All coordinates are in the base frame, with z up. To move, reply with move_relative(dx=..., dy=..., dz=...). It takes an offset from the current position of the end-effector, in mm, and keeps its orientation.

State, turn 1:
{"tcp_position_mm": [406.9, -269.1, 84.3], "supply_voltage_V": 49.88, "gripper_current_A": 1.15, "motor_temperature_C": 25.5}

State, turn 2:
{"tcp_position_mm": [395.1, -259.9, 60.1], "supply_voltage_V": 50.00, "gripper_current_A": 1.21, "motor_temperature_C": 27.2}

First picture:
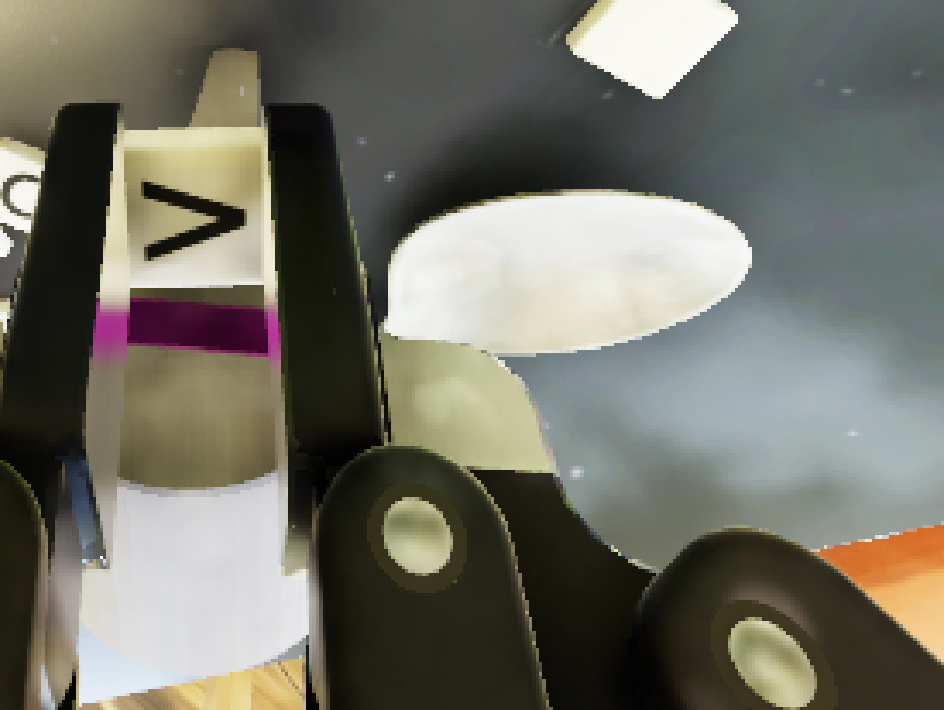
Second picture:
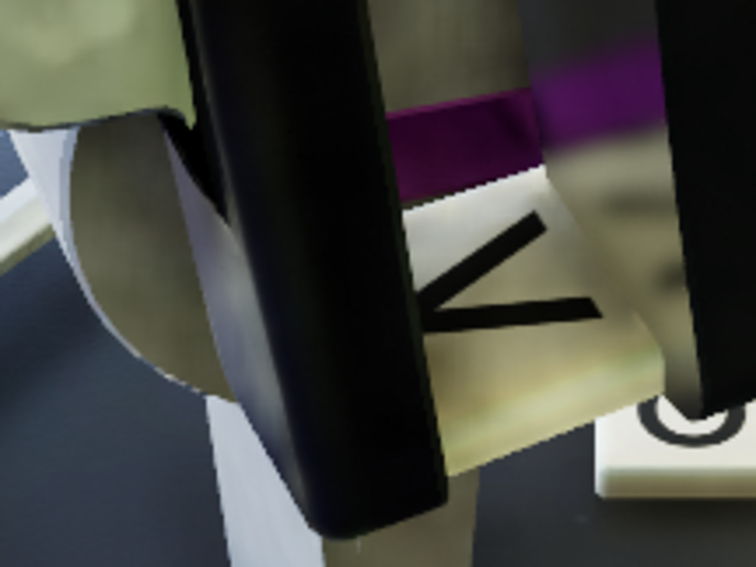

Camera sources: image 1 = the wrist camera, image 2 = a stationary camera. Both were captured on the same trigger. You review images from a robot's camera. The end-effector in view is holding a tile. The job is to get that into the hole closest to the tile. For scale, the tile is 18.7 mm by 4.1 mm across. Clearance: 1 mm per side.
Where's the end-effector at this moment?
[395.1, -259.9, 60.1]
